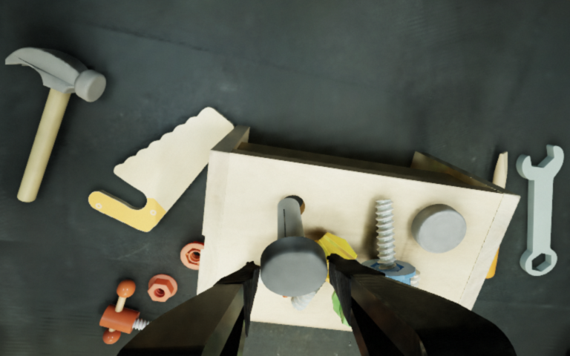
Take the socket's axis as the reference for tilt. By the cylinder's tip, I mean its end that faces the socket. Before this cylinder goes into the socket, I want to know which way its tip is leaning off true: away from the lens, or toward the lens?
Toward the lens
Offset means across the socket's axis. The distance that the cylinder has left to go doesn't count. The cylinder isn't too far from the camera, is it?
No, it isn't.
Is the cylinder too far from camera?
No
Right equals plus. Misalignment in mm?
-3 mm
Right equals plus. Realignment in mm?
3 mm
